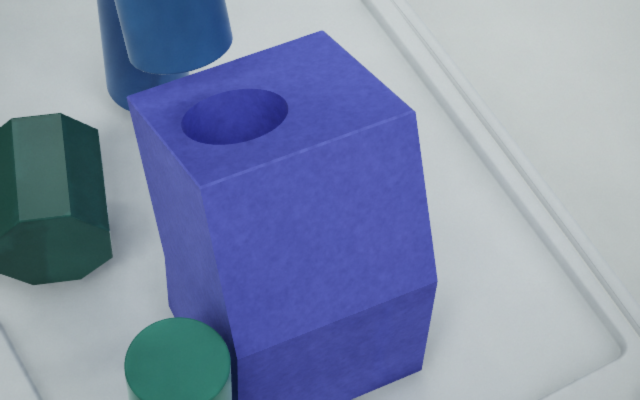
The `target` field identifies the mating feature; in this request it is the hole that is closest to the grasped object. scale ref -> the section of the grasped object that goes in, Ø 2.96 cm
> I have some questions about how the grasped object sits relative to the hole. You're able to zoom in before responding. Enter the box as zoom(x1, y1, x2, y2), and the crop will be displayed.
zoom(90, 0, 400, 310)
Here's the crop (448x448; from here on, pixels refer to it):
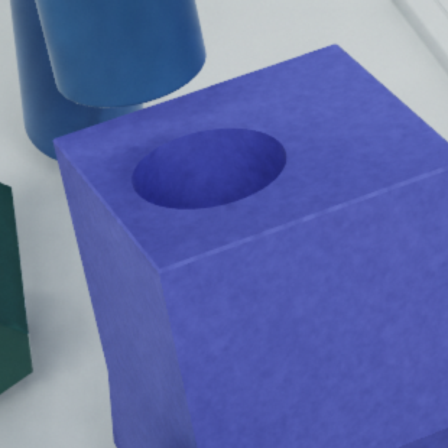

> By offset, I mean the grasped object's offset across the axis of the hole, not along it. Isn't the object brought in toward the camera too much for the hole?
No

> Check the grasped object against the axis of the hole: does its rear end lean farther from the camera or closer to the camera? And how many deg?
1 degree closer
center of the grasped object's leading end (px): x=131, y=70
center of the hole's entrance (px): x=209, y=167
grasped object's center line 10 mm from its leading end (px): x=121, y=24
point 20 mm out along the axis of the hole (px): x=191, y=77
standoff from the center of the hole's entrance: 20.4 mm
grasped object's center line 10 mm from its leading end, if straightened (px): x=121, y=23
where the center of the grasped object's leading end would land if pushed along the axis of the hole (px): x=151, y=161
